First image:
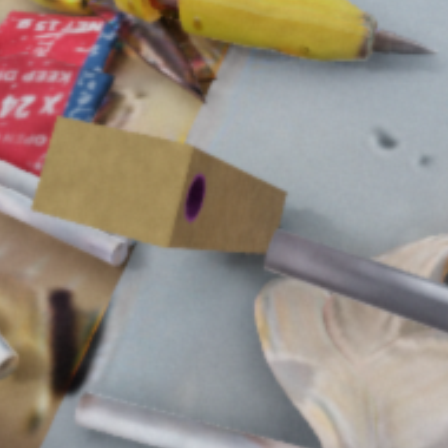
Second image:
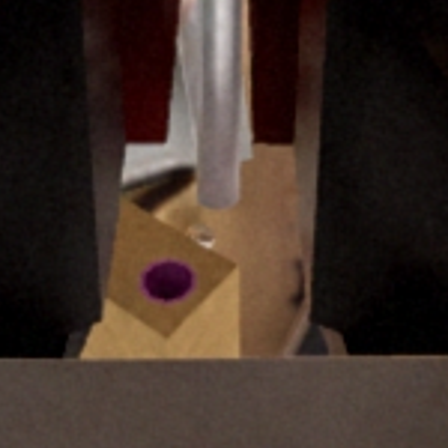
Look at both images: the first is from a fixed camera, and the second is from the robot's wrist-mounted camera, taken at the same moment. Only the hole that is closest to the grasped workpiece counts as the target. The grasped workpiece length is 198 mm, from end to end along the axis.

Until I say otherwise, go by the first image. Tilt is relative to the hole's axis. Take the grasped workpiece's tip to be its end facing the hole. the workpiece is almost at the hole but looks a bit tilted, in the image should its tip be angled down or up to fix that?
its tip should be angled down.
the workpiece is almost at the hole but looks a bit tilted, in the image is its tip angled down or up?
its tip is angled up.
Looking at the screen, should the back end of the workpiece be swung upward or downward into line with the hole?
upward
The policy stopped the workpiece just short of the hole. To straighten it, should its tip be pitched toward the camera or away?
Its tip should be pitched away from the camera.
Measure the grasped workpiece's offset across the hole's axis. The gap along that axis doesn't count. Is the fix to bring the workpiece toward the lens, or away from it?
Away from the lens, 6.4 mm.
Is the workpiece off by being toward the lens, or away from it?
Toward the lens, 6.4 mm.
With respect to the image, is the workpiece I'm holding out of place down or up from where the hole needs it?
down
